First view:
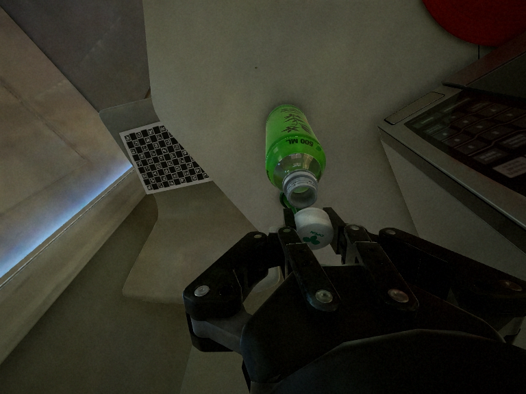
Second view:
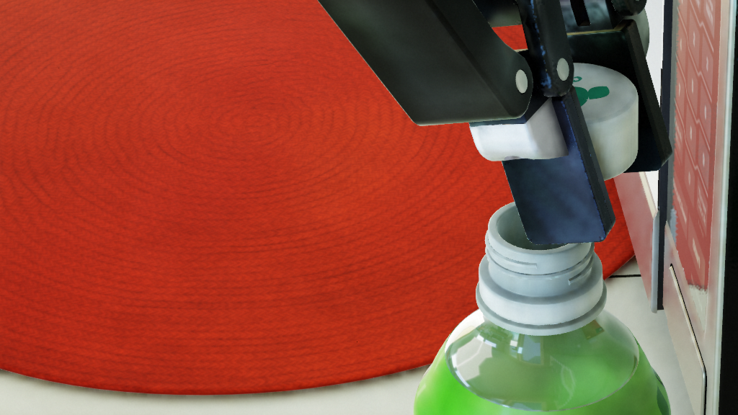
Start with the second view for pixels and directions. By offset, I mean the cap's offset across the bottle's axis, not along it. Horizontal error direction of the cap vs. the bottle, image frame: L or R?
R

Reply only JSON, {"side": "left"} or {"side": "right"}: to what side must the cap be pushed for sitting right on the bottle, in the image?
{"side": "left"}
